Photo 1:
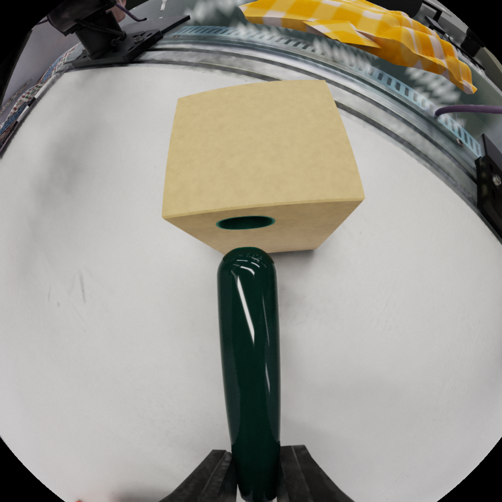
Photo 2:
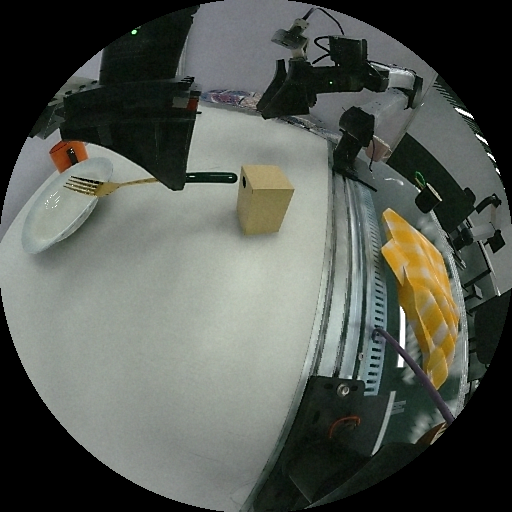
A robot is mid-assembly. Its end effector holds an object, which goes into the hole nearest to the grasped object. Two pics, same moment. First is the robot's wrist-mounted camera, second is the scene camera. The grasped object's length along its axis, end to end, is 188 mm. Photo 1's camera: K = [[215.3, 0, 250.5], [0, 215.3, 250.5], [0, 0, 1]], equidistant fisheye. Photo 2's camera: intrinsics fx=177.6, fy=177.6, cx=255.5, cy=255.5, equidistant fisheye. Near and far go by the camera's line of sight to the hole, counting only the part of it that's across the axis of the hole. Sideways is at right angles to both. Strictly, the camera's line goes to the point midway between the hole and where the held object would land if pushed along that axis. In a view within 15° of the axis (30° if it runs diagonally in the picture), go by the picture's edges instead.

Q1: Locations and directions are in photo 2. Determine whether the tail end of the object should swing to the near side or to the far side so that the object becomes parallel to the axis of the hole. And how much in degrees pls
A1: Far side, 3 degrees
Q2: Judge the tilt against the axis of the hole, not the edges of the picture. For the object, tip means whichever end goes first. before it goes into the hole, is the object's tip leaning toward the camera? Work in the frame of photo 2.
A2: no
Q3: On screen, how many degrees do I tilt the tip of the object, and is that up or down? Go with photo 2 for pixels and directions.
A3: 5°, up
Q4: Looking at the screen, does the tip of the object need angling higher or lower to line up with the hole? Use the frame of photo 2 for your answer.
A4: Higher
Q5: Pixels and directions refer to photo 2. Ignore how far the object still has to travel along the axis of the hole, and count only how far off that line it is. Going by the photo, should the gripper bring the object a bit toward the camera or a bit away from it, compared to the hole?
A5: A bit away from the camera, 4 mm.
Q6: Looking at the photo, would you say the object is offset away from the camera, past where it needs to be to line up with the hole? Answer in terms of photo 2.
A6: No
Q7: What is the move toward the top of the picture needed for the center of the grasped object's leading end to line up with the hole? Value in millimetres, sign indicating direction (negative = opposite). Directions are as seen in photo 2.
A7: -5
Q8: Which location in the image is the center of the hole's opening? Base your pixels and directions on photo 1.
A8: (245, 223)
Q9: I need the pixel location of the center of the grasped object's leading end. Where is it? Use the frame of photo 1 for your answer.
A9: (245, 248)
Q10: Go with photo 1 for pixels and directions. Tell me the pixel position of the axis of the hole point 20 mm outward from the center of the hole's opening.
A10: (249, 296)
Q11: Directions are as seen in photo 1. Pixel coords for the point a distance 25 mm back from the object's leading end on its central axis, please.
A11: (250, 353)
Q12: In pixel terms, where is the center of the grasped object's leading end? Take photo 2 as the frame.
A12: (237, 178)
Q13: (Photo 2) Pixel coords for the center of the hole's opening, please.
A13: (244, 182)
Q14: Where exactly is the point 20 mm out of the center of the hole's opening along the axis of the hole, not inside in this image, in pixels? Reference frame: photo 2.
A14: (225, 183)
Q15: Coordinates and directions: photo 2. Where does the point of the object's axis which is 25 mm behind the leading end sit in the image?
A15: (213, 177)
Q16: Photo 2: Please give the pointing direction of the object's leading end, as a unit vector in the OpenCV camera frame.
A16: [0.93, -0.08, 0.36]
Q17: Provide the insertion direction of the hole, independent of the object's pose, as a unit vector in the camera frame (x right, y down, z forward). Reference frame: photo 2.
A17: [0.95, -0.14, 0.28]
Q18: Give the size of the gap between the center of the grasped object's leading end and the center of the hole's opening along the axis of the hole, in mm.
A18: 8 mm
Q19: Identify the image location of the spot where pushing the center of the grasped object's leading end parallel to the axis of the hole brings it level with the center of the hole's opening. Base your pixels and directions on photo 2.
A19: (244, 178)
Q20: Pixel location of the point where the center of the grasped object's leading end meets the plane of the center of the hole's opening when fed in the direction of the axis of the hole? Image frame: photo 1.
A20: (244, 216)
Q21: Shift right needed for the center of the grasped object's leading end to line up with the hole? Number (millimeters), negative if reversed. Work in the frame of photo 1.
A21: 0
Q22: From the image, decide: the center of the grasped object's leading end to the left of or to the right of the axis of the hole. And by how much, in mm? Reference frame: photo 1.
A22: 0 mm
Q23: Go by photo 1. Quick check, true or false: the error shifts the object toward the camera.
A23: True
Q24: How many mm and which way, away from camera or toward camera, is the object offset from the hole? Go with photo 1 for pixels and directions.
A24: 6 mm toward the camera.
